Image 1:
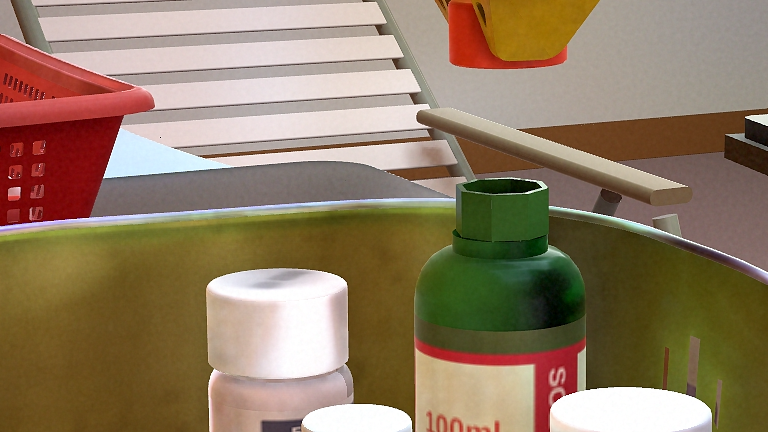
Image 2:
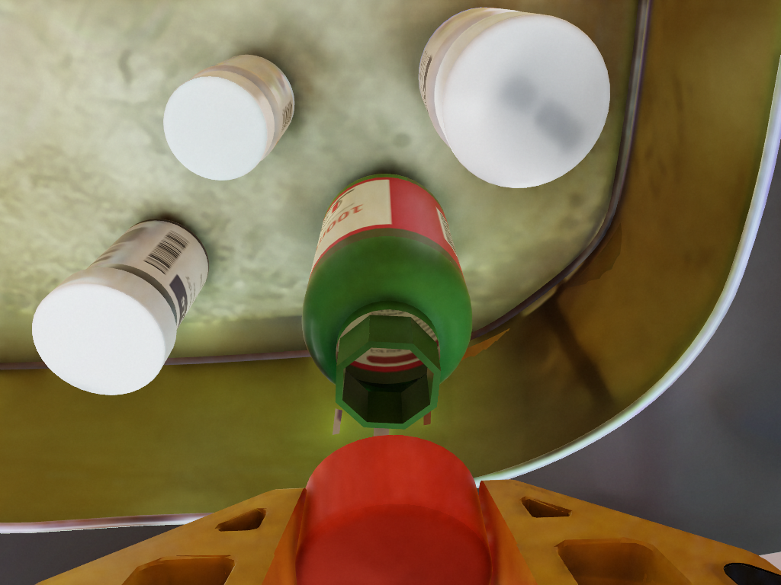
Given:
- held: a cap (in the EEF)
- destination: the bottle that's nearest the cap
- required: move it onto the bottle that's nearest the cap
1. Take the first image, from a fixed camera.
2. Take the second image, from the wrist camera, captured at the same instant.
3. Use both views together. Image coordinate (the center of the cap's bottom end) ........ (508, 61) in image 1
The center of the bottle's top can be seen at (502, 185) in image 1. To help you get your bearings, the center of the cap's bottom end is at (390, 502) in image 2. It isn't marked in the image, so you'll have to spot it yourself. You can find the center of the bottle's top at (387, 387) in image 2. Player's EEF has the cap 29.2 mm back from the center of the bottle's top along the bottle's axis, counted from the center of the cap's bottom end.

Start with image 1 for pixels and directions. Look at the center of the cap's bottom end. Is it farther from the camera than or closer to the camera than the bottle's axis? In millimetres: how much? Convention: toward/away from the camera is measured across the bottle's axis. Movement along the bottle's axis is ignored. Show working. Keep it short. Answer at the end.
Image 1: leading end at (508, 61), bottle at (502, 185)
Image 2: leading end at (390, 502), bottle at (387, 387)
Let g be the gap along the axis, d the offset away from image 1's camera, and s the offset to the right in image 1
s ≈ 1.4 mm
In image 1 it looks 28.8 mm out along the axis: 0.98 g + 0.18 d = 28.8
In image 2 it looks 0.3 mm across the axis (right is positive): 0.97 d - 0.25 s = 0.3
Solving: g = 29.3 mm, d = 0.7 mm
Answer: farther, 0.7 mm

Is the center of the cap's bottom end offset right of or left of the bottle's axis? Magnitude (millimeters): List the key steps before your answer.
Leading end at (508, 61), bottle at (502, 185)
Gap along the axis ≈ 29.2 mm
Pushed straight on, it lands at (508, 185)
Its miss has a component of 5.9 px right
Scale that way ≈ 4.27 px/mm
Offset = 5.9 / 4.27 = 1.4 mm
Answer: right, 1.4 mm
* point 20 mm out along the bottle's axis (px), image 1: (502, 101)
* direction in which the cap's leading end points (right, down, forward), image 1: [0.02, 0.98, 0.19]
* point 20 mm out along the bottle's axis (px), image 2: (388, 455)
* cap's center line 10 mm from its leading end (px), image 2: (392, 554)
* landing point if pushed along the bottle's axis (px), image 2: (388, 393)

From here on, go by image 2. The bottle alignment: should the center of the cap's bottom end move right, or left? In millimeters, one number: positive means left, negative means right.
0.3
